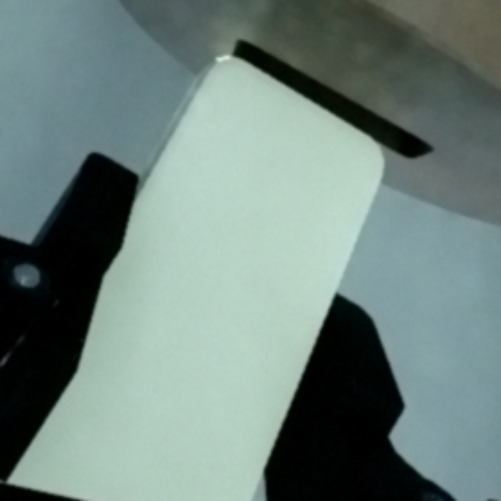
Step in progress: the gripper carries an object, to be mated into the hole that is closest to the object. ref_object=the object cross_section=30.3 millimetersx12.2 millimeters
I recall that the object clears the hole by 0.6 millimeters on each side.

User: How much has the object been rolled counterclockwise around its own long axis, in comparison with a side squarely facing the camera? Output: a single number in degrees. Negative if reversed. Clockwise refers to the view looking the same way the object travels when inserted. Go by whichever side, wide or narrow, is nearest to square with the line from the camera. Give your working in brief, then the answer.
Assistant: Across its leading end, its midline runs from (219, 53) to (376, 148)
Square to the camera, that would run from (218, 57) to (381, 146)
So it's rolled about 12° clockwise
Answer: -12

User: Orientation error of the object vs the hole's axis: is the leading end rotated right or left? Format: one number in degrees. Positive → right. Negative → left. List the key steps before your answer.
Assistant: Leading end at (298, 100)
30 mm back along its center line: (197, 306)
If it were straight, that would be at (196, 306)
The difference has a component of 0.9 px right
At about 7.67 px/mm, that's 0.9 / 7.67 = 0.1 mm
Its back end leans asin(0.1 / 30) = 0° that way
Answer: 0

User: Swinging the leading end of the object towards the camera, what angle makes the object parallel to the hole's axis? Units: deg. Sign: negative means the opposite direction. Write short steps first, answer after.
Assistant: If it were straight, the object would be seen about 77° from end-on
It's seen about 77° from end-on
Its back end leans 77 - 77 = 0°
Answer: 0

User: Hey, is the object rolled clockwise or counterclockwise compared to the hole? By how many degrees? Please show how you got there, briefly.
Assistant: Across its leading end, its midline runs from (219, 53) to (376, 148)
Matched to the hole, that would run from (218, 55) to (380, 147)
So it's rolled about 8° clockwise
Answer: 8 degrees clockwise

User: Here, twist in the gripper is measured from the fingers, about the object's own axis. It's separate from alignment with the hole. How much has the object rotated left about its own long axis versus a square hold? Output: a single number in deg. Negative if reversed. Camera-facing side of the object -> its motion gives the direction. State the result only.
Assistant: 3

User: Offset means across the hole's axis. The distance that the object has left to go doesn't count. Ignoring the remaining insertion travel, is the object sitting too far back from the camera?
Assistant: Yes.

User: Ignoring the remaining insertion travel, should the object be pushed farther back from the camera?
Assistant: No.
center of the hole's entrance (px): (327, 100)
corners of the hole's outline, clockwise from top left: (237, 35), (439, 149), (409, 160), (230, 58)
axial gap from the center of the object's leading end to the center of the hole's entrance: 0.8 mm
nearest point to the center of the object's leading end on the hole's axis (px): (324, 105)
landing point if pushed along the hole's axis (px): (300, 95)
